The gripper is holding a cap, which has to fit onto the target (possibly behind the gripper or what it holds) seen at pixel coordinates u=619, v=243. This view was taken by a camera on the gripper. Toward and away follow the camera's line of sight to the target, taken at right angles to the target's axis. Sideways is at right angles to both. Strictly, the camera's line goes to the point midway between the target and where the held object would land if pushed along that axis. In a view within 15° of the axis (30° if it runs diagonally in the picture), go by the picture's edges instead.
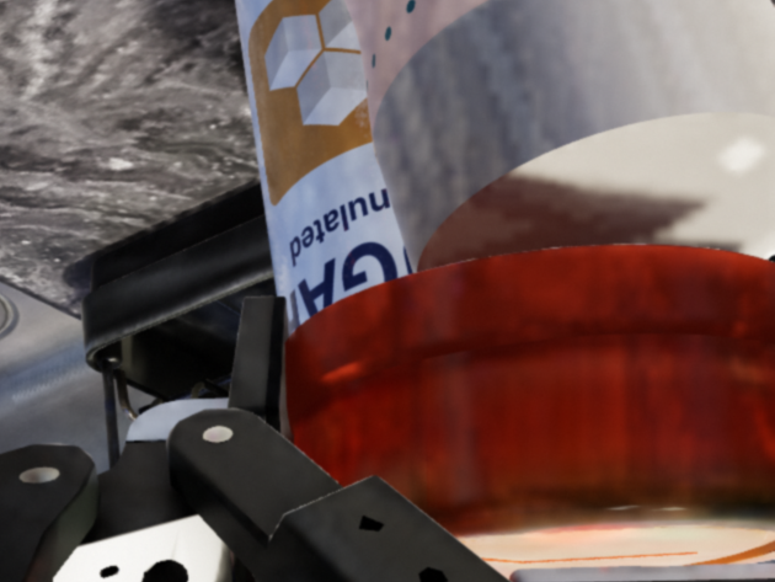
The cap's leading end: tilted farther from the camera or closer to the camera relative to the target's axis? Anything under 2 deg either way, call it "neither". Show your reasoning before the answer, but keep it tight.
If it were straight, the cap would be seen about 68° from end-on
It's seen about 72° from end-on
Its back end leans 72 - 68 = 4° farther from the camera, so its leading end points closer to the camera
Answer: Closer
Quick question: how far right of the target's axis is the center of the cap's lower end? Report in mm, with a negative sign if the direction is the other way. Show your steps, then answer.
Leading end at [538, 345], target at [619, 243]
Gap along the axis ≈ 13.0 mm
Pushed straight on, it lands at [517, 269]
Its miss has a component of 105.4 px left
Scale that way ≈ 6.74 px/mm
Offset = 105.4 / 6.74 = 15.6 mm
Answer: -15.6
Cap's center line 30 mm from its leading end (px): [567, 556]
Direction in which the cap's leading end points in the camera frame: [-0.04, -0.91, 0.42]
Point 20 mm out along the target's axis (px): [660, 363]
